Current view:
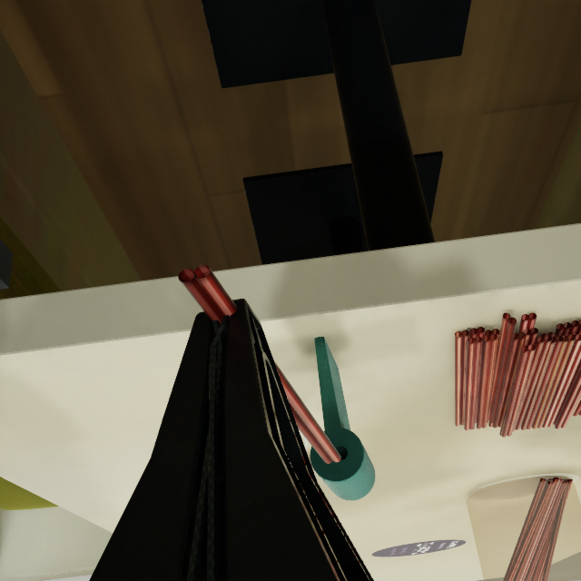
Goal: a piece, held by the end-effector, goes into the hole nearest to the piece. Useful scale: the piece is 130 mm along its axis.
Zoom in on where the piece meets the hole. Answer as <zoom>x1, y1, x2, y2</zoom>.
<zoom>290, 420, 390, 520</zoom>
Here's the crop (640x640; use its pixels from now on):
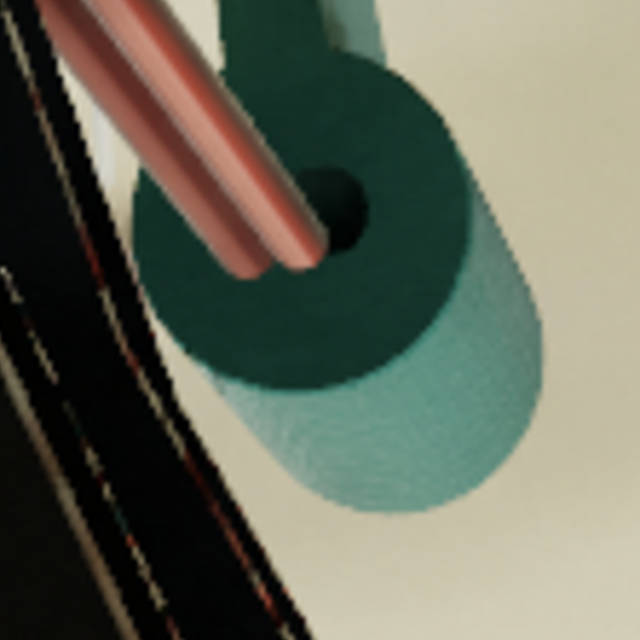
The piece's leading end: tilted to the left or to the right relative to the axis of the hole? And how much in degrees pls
right, 1°
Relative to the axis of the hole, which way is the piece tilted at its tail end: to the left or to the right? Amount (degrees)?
left, 1°
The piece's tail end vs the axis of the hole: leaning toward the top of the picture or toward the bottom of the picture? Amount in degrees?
up, 1°
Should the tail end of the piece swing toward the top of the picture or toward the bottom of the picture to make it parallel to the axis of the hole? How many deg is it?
down, 1°
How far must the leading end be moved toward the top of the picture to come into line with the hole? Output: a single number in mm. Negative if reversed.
5
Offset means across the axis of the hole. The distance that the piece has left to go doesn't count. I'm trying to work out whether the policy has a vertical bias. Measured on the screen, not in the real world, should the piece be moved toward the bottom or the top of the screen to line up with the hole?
Top
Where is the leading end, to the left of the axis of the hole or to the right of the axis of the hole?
right
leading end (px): [274, 247]
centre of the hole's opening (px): [298, 215]
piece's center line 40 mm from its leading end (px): [110, 27]
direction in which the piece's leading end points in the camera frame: [0.24, 0.46, 0.85]
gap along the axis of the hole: 14 mm
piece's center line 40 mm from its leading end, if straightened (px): [127, 38]
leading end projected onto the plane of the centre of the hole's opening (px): [316, 308]
